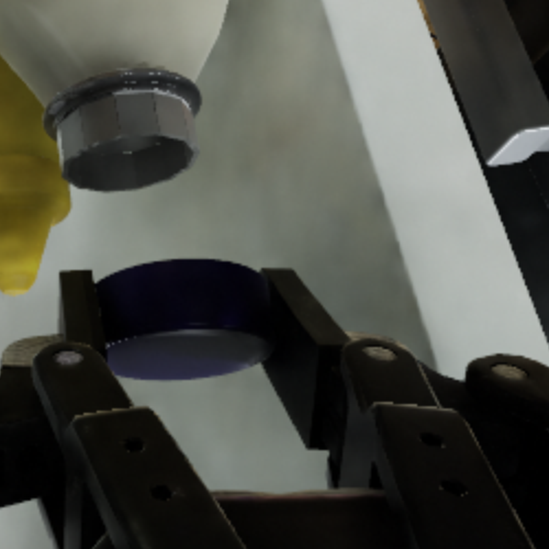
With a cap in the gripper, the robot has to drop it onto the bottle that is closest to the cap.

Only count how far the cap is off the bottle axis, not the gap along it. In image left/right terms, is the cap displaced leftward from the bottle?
No
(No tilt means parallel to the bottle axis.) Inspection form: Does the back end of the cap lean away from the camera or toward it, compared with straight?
The back end leans 7° toward the camera.
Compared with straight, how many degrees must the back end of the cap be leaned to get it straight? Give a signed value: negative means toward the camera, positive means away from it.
+7°
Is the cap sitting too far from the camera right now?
No
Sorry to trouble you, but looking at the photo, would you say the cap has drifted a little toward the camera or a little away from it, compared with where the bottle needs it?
toward
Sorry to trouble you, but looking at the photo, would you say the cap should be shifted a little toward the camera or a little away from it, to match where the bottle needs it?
away
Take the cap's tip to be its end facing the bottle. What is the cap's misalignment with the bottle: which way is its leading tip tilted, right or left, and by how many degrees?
Right, 4 degrees
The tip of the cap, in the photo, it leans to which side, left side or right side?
right
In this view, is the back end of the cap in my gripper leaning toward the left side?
Yes
